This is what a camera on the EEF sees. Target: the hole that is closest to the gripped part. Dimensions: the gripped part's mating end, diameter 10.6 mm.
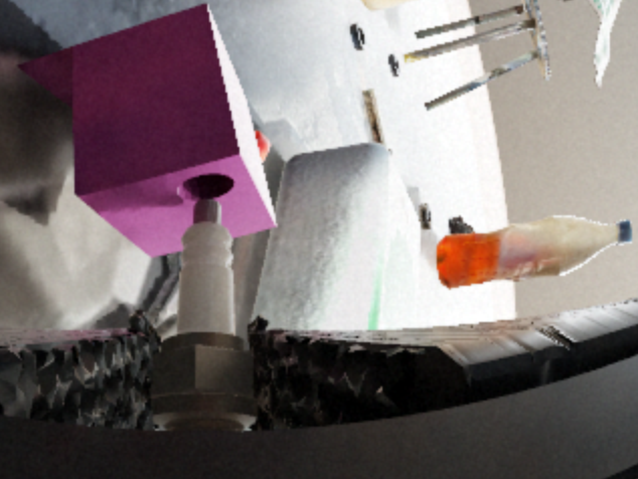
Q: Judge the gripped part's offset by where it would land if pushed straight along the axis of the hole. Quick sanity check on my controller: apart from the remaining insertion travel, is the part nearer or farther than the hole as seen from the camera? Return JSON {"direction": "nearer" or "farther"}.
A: {"direction": "farther"}
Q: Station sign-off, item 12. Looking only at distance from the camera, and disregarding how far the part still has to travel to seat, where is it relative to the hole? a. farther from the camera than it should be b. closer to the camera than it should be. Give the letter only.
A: a
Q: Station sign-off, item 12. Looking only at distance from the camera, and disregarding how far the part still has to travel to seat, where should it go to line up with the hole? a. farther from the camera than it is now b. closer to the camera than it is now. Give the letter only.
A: b
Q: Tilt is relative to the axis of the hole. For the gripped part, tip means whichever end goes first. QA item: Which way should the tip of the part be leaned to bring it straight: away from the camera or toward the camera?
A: The tip should be leaned 9° toward the camera.
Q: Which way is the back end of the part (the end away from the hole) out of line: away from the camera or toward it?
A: Toward it
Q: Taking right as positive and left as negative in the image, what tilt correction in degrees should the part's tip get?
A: -9°
